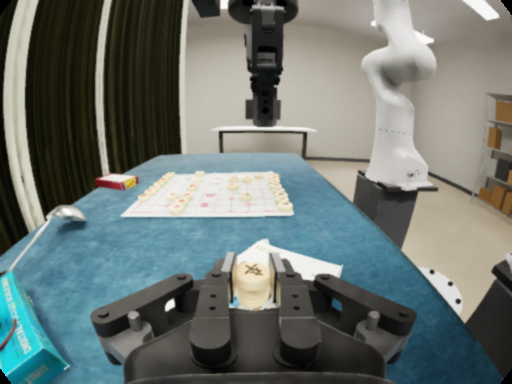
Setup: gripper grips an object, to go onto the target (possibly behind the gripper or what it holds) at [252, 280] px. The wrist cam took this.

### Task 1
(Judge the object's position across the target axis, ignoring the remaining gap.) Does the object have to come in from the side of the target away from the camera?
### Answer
No
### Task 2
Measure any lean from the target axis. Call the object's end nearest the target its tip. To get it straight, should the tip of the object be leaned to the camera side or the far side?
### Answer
Lean it 5.6° to the far side.
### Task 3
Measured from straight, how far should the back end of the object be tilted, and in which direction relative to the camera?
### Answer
5.6°, toward the camera
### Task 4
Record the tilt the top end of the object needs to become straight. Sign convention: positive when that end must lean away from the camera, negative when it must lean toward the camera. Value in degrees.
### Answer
-5.6°
